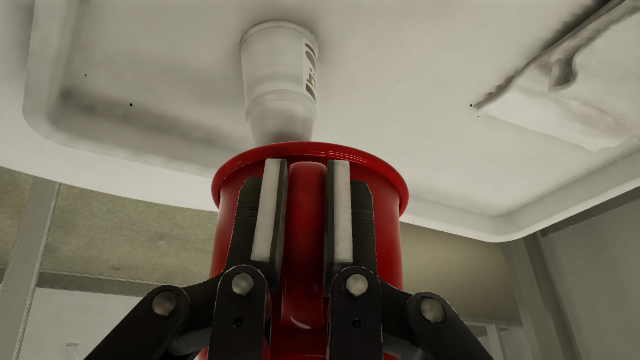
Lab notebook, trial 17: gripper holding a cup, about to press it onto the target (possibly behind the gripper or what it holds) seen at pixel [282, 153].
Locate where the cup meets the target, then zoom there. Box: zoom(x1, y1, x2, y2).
zoom(150, 30, 480, 360)
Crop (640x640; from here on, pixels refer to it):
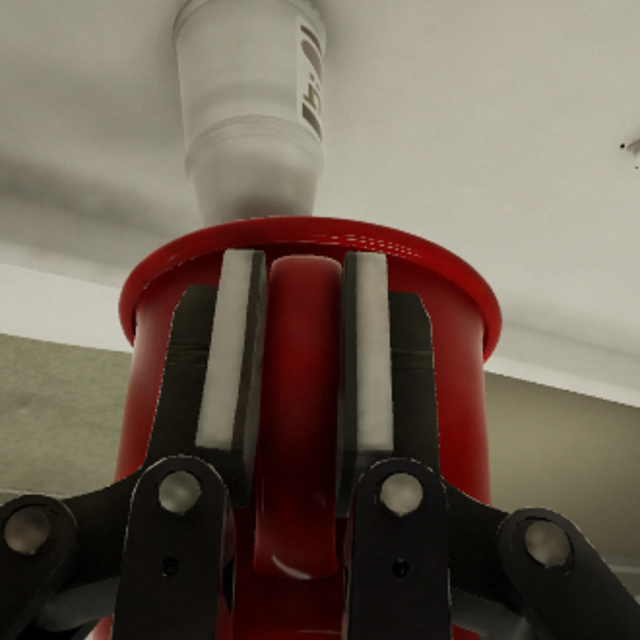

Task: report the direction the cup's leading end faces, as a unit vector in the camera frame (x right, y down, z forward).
[0.03, -0.86, 0.52]

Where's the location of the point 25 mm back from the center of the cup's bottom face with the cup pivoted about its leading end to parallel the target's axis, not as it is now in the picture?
[316, 414]

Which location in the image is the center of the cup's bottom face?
[310, 319]

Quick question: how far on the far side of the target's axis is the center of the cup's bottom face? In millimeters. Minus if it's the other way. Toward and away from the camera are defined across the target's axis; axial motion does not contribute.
-0.3

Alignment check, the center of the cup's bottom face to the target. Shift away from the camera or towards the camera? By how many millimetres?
0.3 mm away

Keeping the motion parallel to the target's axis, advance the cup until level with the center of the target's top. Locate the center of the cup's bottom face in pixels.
[305, 237]

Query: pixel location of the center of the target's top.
[257, 239]

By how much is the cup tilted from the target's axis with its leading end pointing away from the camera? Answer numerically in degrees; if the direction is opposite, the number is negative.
1

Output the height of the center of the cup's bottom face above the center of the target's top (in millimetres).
24.1

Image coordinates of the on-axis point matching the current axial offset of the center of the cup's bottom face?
[260, 322]

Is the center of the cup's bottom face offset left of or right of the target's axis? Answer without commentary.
Right

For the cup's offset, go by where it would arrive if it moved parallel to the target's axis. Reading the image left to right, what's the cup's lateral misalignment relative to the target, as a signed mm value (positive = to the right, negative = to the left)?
+12.3 mm

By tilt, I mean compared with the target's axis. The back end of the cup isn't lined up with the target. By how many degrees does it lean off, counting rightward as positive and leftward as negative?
-5°

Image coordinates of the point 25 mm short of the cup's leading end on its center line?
[306, 413]
